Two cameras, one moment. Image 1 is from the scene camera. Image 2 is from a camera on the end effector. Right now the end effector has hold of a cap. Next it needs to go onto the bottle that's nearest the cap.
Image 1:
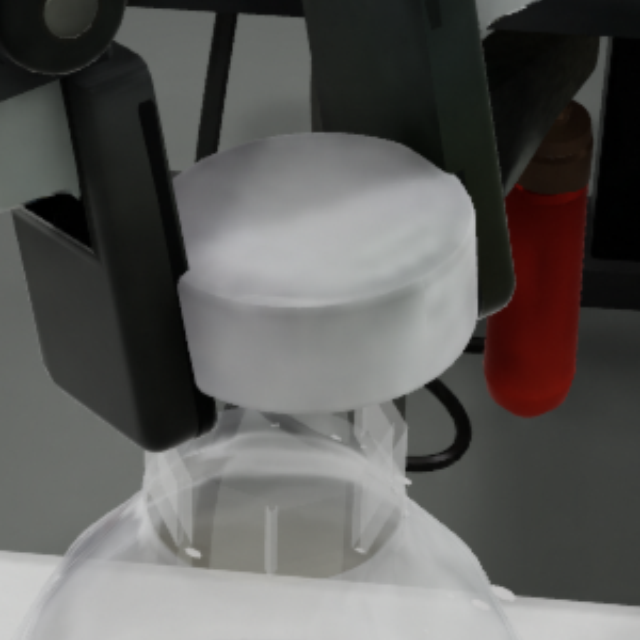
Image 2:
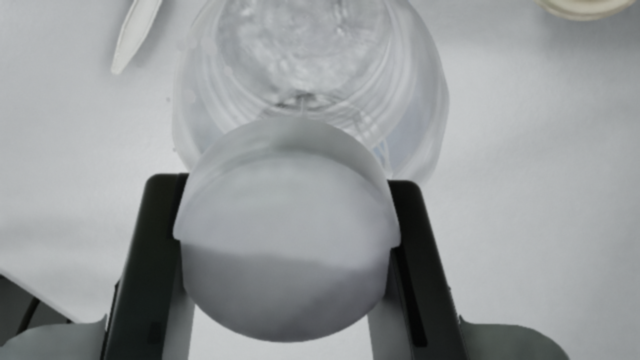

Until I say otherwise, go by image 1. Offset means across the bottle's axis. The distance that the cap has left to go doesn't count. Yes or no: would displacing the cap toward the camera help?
Yes
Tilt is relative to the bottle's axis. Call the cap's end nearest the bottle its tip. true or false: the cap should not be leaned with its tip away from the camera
false
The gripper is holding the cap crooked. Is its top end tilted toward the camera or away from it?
away
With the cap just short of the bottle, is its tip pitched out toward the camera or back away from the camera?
Out toward the camera
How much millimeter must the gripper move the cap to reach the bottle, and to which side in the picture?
3.6 mm to the left
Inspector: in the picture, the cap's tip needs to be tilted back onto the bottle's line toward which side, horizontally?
Left
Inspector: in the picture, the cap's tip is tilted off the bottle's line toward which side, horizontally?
Right
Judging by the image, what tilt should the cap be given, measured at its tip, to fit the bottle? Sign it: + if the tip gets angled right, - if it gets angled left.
-4.3°
